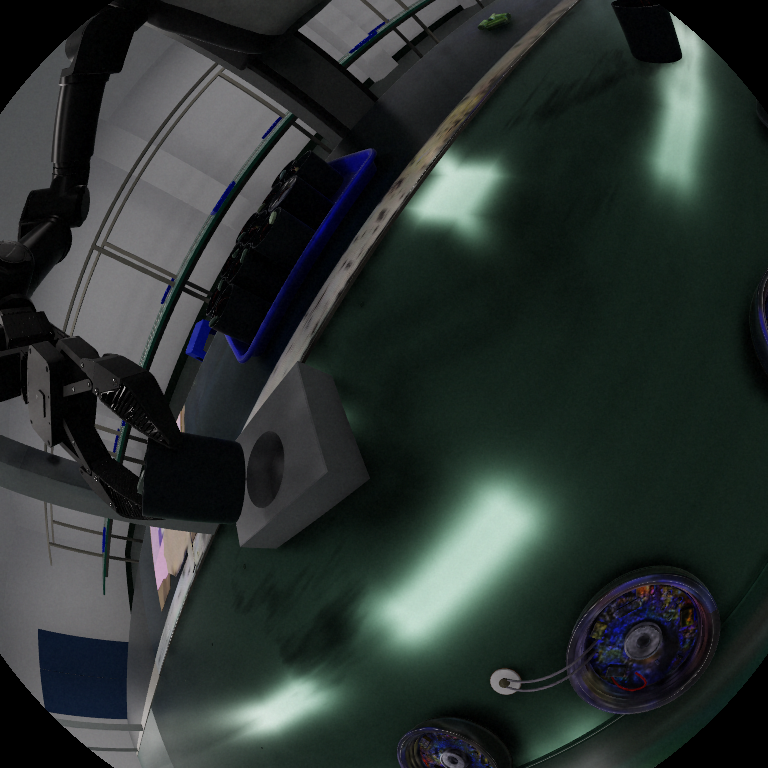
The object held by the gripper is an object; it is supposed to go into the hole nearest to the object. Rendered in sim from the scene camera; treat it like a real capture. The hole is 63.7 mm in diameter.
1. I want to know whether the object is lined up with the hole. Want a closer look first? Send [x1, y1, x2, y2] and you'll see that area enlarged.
[90, 390, 330, 630]
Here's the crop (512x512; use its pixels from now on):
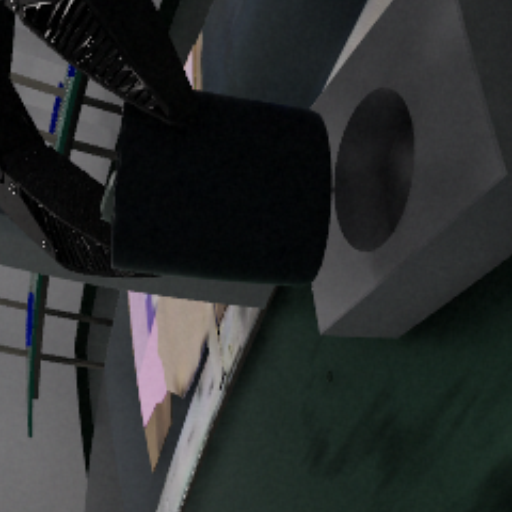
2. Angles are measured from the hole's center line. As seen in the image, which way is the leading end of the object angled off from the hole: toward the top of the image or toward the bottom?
top
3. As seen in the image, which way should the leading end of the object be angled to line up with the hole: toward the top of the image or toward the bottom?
bottom
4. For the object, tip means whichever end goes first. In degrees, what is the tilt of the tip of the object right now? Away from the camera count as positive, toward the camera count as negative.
-7.9°
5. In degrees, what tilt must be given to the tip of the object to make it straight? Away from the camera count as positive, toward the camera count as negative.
+7.9°
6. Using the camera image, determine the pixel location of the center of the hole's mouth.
(370, 168)
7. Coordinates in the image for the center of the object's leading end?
(308, 198)
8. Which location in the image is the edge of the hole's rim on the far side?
(335, 164)
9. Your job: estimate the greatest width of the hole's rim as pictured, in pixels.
166
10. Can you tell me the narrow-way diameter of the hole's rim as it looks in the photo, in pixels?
78
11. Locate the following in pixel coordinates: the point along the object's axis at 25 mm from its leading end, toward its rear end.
(240, 190)
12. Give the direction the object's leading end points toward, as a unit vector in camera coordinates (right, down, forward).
[0.75, 0.21, 0.62]
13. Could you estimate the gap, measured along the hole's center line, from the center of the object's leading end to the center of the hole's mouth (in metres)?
0.0260
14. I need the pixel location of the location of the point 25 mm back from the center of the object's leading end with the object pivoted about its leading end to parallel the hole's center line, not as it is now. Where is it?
(243, 185)
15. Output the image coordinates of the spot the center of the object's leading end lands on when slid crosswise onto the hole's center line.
(308, 156)
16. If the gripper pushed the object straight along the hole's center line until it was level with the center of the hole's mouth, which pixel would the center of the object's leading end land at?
(372, 208)
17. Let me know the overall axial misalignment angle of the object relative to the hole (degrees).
9.1
